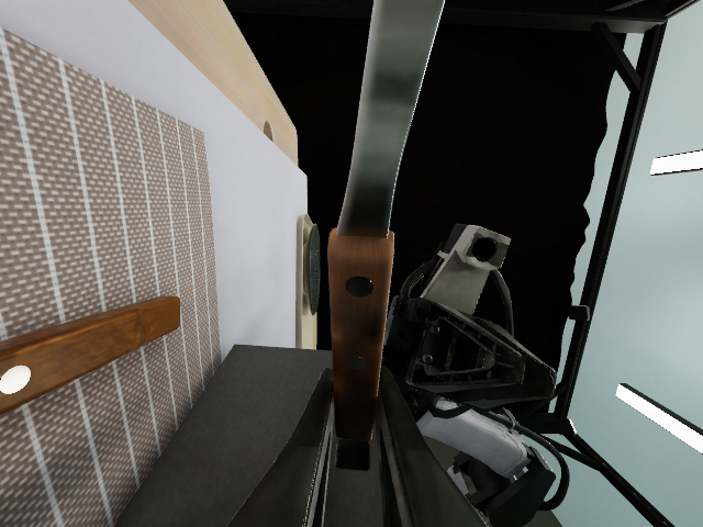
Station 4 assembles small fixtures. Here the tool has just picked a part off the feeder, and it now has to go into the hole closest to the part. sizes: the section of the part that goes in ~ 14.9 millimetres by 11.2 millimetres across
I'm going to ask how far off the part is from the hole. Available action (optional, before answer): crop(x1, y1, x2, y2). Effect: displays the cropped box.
crop(250, 270, 470, 490)
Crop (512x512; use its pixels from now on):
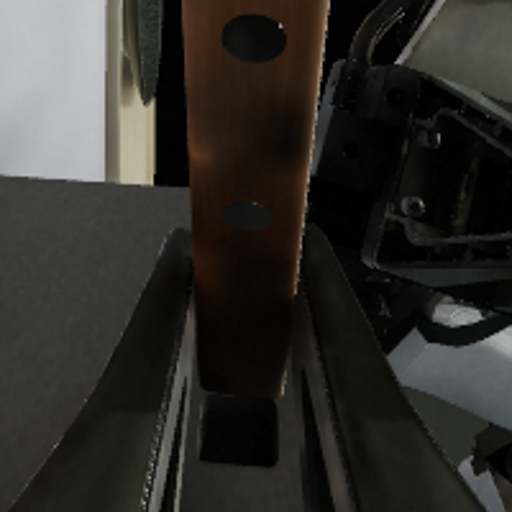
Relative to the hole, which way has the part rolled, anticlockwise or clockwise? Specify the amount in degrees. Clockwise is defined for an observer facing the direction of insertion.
clockwise, 2 degrees
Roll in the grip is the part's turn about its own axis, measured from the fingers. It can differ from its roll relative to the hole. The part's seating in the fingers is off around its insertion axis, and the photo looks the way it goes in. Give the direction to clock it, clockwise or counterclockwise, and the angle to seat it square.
counterclockwise, 5°
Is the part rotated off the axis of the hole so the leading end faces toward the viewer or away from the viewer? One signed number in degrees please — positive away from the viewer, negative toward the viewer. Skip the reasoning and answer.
12
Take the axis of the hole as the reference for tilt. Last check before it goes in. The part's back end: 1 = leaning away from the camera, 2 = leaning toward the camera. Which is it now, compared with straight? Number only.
2
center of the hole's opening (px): x=238, y=429
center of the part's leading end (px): x=242, y=366
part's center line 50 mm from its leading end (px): x=253, y=220
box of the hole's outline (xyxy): [194, 393, 278, 468]
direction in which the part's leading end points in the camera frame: [-0.02, 0.78, 0.62]
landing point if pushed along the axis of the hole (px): x=239, y=425
